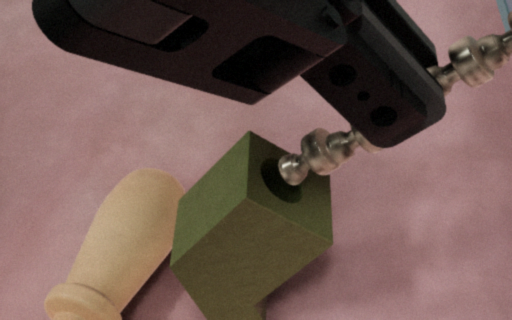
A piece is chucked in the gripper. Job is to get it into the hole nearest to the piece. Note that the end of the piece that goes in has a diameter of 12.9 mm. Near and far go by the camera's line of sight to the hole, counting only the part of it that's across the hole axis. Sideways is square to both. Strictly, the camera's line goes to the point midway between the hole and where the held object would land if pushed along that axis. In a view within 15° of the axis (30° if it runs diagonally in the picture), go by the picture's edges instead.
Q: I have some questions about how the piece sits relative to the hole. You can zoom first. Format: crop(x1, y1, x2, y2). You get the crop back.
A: crop(240, 90, 380, 230)
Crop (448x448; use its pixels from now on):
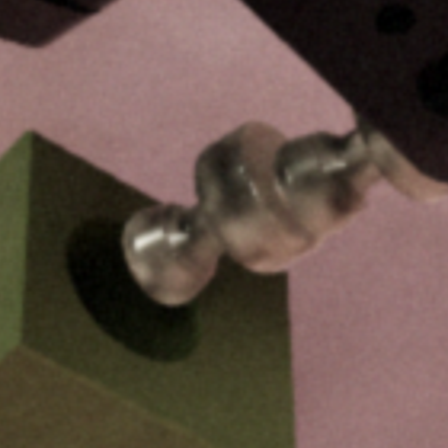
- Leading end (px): (146,266)
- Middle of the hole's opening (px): (134,288)
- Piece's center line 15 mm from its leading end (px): (275,190)
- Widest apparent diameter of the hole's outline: 172 px
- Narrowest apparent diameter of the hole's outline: 99 px
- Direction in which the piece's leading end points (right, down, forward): [-0.74, 0.46, 0.49]
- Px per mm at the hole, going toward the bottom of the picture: 11.0
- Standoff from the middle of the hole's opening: 1.5 mm
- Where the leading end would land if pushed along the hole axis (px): (136,275)
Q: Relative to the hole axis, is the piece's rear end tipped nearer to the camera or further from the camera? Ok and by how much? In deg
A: 6° further
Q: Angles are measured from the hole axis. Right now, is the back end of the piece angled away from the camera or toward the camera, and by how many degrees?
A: Away from the camera, 6 degrees
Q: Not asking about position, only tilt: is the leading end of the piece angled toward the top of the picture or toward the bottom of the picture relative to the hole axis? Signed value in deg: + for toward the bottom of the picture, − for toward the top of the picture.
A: -10
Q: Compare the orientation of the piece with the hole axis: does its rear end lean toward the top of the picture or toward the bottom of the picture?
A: Down
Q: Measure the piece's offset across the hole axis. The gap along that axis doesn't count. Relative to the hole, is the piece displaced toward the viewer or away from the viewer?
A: Away from the viewer
